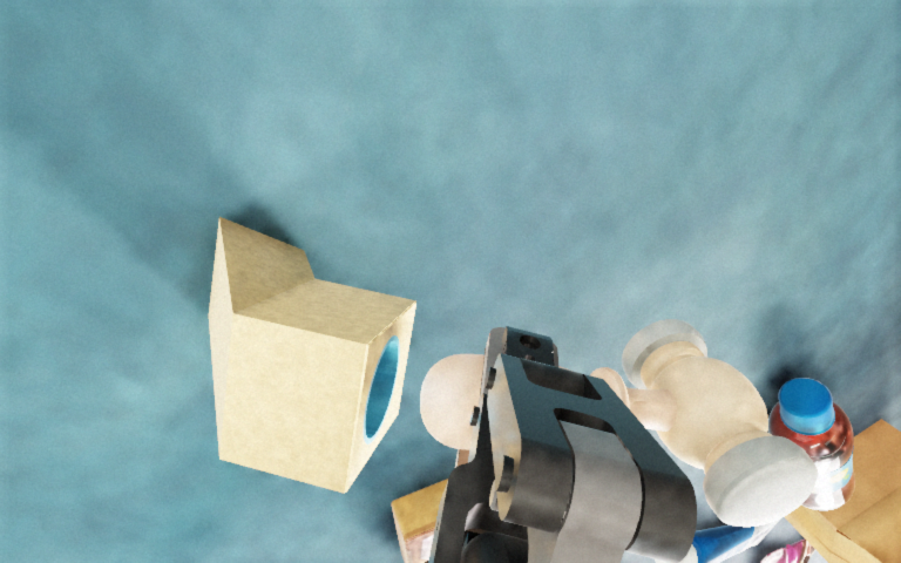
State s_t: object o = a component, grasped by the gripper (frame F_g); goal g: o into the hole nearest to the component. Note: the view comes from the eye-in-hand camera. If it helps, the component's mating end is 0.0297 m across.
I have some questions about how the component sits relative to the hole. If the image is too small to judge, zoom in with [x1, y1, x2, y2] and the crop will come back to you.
[310, 23, 850, 563]
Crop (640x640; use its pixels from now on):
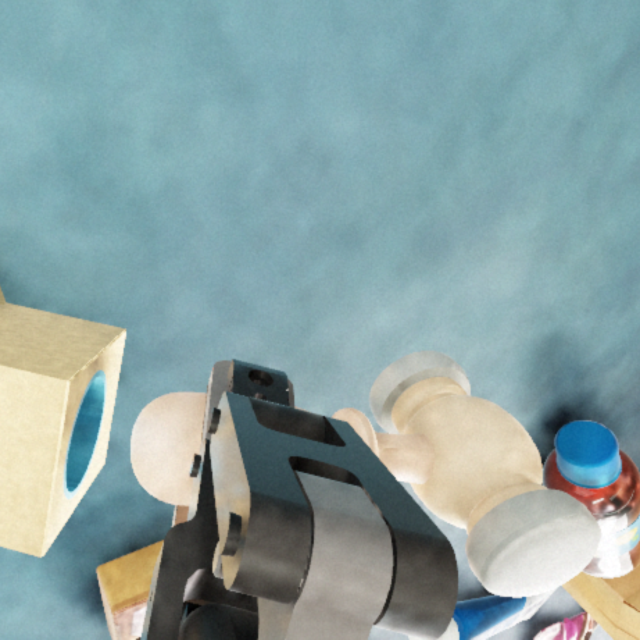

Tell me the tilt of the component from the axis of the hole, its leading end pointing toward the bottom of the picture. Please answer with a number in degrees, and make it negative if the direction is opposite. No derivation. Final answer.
11

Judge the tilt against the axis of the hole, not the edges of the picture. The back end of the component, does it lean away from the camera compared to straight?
Yes

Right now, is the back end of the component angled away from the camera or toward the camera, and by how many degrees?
Away from the camera, 21 degrees

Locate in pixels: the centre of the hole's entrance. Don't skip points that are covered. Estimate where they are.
(86, 433)

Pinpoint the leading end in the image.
(132, 445)

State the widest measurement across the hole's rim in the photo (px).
119

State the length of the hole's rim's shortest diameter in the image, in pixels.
25

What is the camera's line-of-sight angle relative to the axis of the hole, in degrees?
78

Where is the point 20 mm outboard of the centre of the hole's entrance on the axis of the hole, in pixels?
(160, 451)

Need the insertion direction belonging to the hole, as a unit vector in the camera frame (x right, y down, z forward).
[-0.97, -0.20, 0.14]

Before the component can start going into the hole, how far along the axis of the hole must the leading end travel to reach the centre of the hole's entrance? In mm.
12.3 mm

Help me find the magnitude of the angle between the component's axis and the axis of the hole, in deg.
23
